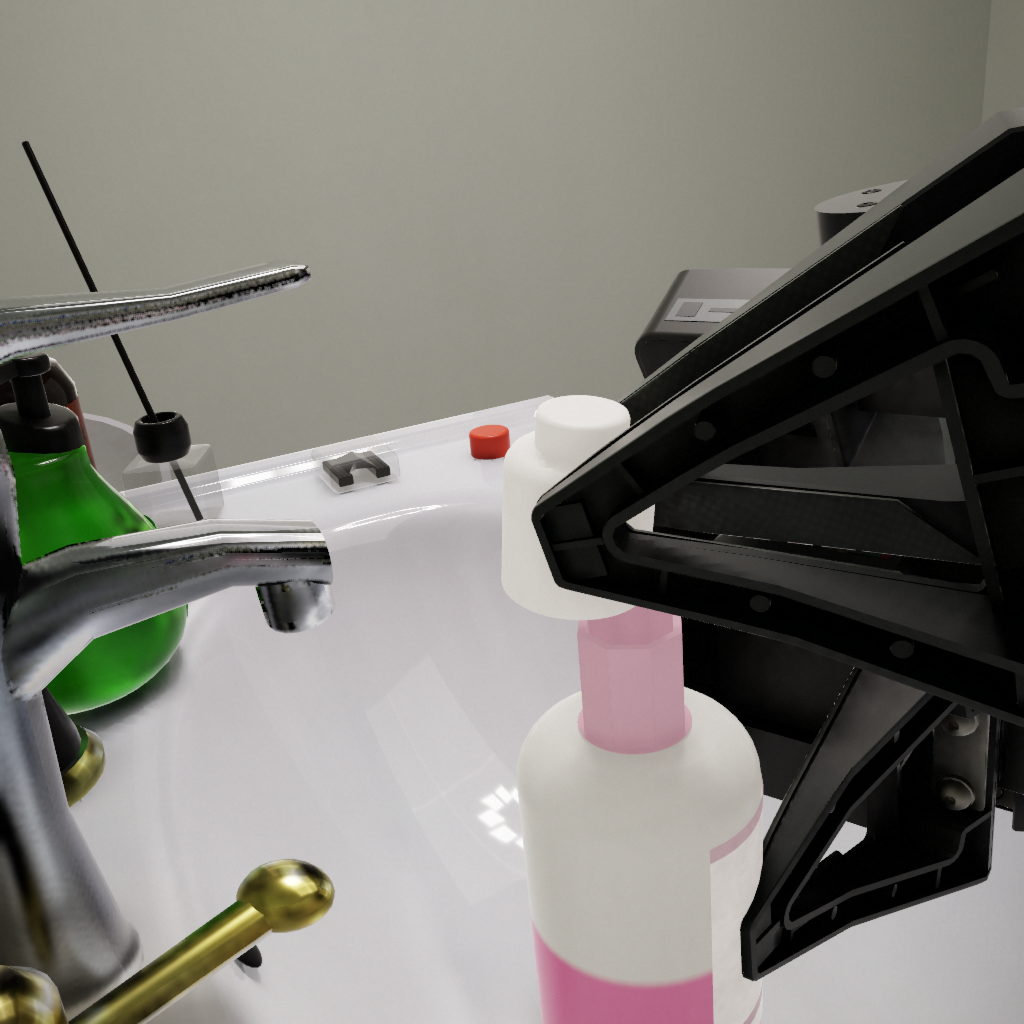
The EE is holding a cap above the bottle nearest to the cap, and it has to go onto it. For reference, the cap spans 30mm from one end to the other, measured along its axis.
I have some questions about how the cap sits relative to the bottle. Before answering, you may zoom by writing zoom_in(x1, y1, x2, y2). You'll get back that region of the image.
zoom_in(360, 380, 810, 830)
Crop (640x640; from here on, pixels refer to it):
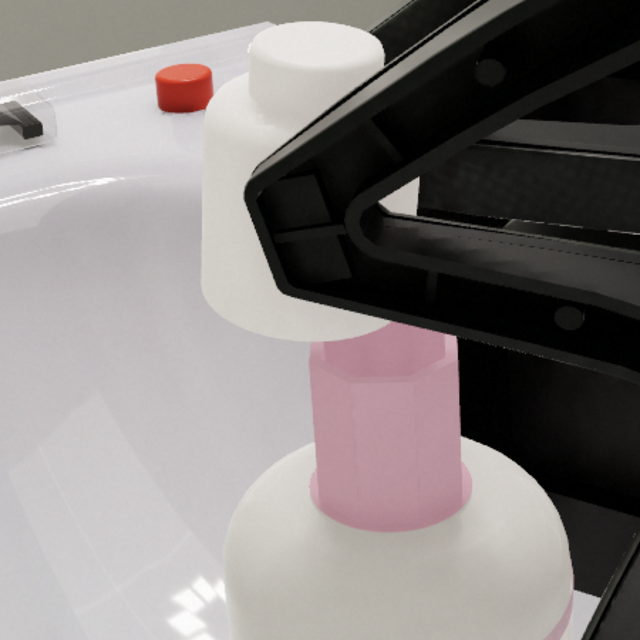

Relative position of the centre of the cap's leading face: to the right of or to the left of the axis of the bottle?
Left

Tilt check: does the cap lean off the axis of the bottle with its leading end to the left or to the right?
Left

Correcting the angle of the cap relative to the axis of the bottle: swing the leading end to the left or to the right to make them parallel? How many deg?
6.0 degrees right

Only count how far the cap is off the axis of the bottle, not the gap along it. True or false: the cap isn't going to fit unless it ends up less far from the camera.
False

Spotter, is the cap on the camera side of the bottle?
Yes

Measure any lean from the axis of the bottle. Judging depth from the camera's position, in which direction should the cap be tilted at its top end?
Away from the camera's position

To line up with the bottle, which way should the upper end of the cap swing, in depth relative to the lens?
Away from the lens
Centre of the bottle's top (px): (384, 345)
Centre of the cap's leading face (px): (305, 285)
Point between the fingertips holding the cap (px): (317, 182)
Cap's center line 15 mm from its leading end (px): (311, 166)
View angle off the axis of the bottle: 60.8 degrees
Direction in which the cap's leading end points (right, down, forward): [-0.02, 0.89, 0.46]
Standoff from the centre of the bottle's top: 10.7 mm
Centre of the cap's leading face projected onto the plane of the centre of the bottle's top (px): (310, 367)
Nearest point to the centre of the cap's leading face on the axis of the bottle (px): (380, 264)
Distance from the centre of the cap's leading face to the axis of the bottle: 9.7 mm
